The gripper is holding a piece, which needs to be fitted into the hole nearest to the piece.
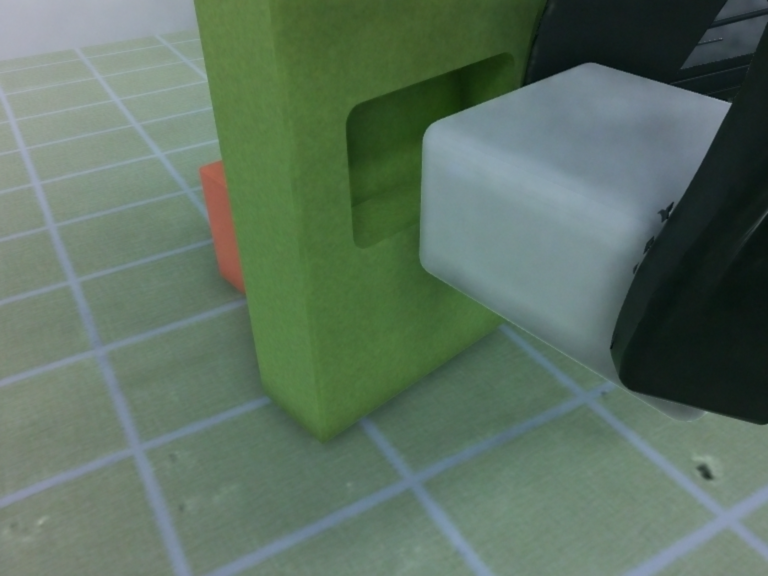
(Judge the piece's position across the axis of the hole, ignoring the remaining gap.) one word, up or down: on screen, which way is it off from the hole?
up
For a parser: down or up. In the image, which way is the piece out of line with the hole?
up
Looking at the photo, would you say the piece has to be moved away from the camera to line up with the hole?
Yes
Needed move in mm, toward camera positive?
-3.4 mm
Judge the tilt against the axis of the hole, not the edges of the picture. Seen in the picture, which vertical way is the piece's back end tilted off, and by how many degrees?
Down, 2.3°
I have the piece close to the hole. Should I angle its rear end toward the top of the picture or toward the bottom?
Top
